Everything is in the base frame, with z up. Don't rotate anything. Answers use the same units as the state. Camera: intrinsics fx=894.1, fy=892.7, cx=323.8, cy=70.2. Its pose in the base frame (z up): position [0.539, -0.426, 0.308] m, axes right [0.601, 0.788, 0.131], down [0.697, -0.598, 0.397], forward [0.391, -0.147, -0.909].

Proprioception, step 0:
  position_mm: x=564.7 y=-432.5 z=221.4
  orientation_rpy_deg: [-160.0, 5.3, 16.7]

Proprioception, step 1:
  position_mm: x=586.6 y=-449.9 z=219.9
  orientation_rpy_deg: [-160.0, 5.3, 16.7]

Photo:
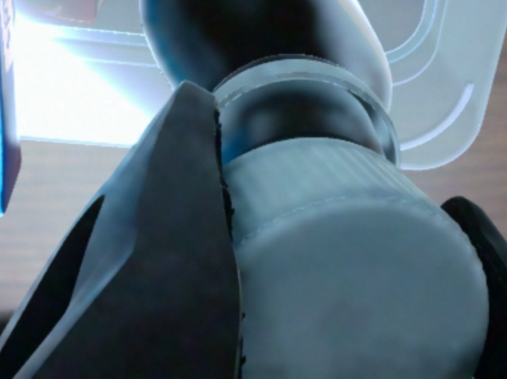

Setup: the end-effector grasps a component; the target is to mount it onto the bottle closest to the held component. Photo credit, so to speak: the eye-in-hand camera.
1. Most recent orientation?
[-160.0, 5.3, 16.7]
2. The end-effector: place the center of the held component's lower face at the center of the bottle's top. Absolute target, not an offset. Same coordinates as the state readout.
x=593.6 y=-451.3 z=199.6
